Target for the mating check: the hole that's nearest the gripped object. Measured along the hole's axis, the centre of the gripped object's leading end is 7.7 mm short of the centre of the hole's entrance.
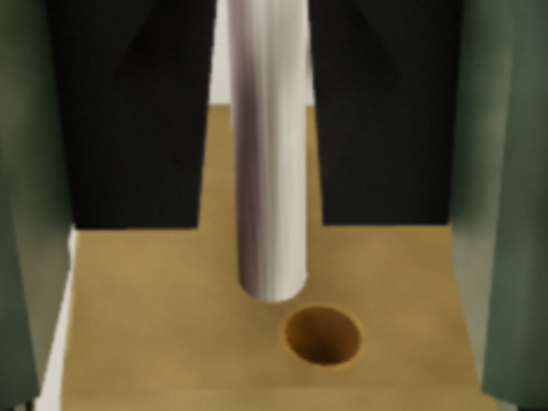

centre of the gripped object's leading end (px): [271, 278]
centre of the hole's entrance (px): [323, 335]
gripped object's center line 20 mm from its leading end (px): [268, 145]
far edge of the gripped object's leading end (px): [275, 254]
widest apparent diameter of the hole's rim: 77 px
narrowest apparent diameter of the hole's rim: 58 px
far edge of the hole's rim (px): [325, 306]
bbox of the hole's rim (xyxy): [284, 306, 361, 365]
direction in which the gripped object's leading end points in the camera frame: [0.03, 0.90, 0.44]
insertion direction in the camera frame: [-0.06, 0.90, 0.43]
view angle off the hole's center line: 44°
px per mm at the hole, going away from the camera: 6.2
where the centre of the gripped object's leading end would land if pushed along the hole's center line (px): [267, 325]
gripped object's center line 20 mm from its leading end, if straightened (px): [285, 144]
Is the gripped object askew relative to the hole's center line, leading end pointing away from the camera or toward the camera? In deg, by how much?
away, 1°
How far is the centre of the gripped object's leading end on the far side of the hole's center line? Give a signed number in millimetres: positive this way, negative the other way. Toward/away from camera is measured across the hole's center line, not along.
0
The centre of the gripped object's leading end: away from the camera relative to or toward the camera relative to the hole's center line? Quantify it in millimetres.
0 mm
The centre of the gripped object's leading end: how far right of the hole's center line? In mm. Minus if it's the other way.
-7
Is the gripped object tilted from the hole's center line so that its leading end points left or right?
right
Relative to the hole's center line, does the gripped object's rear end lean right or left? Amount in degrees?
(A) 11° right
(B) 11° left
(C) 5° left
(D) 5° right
C
